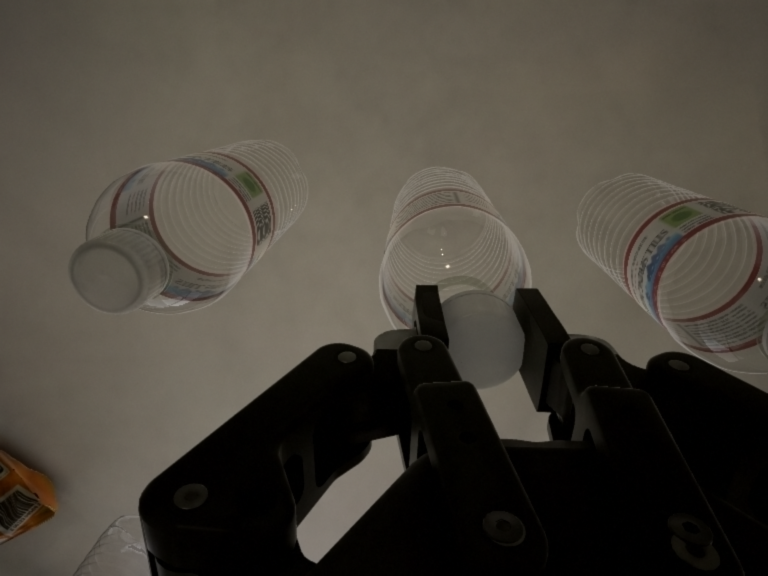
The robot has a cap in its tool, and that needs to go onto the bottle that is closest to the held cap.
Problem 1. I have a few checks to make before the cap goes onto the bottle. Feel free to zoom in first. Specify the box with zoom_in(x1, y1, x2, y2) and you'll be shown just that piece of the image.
zoom_in(350, 220, 530, 400)
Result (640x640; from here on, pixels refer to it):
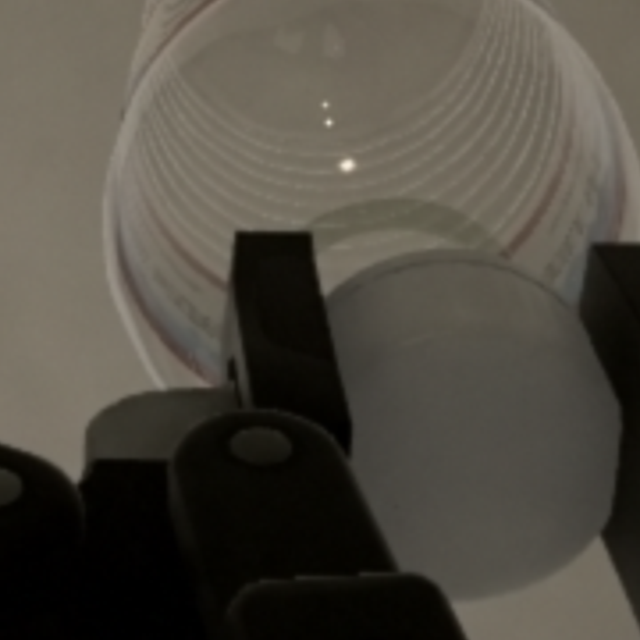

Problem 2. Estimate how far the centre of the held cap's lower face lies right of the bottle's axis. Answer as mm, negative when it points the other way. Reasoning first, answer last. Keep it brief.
Leading end at (436, 389), bottle at (390, 339)
Gap along the axis ≈ 20.5 mm
Pushed straight on, it lands at (416, 304)
Its miss has a component of 32.4 px right
Scale that way ≈ 9.95 px/mm
Offset = 32.4 / 9.95 = 3.3 mm
=> 3.3

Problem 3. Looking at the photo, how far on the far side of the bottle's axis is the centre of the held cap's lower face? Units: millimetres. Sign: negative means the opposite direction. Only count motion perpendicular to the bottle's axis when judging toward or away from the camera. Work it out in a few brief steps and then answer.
Leading end at (436, 389), bottle at (390, 339)
Gap along the axis ≈ 20.5 mm
Pushed straight on, it lands at (416, 304)
Its miss has a component of 29.5 px toward the camera
Scale that way ≈ 9.08 px/mm
Offset = 29.5 / 9.08 = 3.2 mm
=> -3.2
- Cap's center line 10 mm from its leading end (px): (455, 443)
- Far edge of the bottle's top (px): (419, 467)
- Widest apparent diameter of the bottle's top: 294 px
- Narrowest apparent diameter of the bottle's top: 265 px
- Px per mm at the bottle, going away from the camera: 9.0
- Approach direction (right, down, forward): [0.06, -0.34, 0.94]
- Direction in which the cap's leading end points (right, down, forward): [0.00, -0.39, 0.92]
